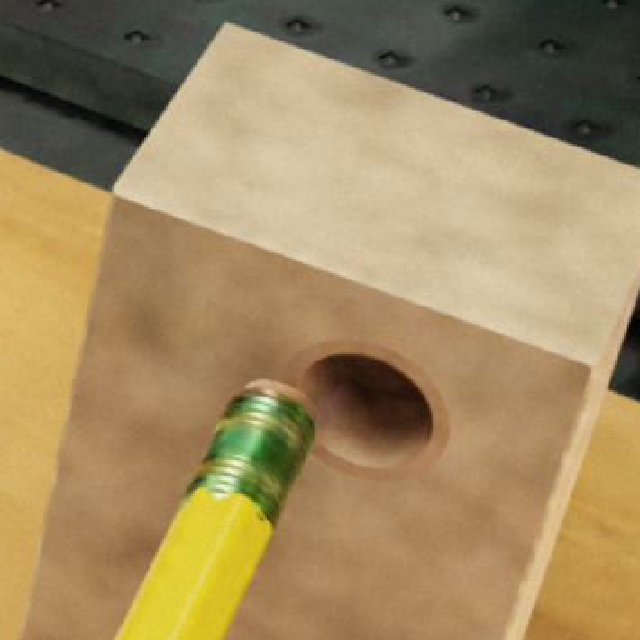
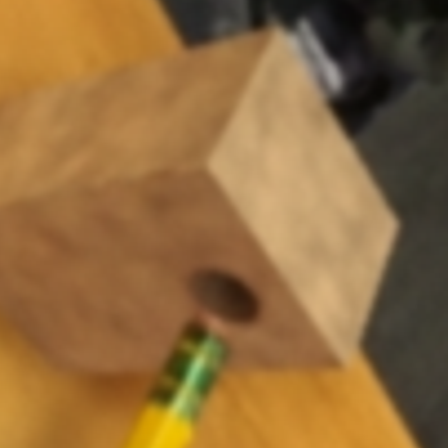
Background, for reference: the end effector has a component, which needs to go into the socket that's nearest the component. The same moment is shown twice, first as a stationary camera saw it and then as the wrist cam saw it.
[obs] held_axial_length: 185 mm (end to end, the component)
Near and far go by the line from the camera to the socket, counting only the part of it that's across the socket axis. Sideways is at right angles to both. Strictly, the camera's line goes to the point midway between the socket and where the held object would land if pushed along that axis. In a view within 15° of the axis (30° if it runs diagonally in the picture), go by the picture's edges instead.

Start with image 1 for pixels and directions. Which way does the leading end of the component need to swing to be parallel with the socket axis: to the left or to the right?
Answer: Right

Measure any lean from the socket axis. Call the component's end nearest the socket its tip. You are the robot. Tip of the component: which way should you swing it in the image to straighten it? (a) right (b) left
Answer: a

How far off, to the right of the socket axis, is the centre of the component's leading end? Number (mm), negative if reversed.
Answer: -7.3

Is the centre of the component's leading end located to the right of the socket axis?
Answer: No

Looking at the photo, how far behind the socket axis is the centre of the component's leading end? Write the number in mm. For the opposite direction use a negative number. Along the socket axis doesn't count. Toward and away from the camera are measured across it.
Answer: -5.6

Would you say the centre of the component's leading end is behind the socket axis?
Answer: No

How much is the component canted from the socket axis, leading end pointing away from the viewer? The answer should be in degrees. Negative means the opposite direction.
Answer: -4

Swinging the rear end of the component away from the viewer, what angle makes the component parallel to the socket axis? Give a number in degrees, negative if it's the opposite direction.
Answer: -4
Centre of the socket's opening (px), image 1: [364, 411]
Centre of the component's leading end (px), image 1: [284, 397]
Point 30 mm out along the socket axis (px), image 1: [270, 593]
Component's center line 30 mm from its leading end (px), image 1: [184, 607]
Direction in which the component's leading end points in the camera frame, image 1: [0.26, -0.64, 0.73]
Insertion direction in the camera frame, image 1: [0.26, -0.57, 0.78]
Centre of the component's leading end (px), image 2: [215, 320]
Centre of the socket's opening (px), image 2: [223, 297]
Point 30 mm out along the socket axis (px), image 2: [157, 442]
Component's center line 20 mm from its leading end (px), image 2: [162, 425]
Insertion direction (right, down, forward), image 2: [0.43, -0.67, 0.61]
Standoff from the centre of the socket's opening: 10.9 mm
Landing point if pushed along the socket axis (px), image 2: [237, 269]
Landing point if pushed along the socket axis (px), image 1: [318, 335]
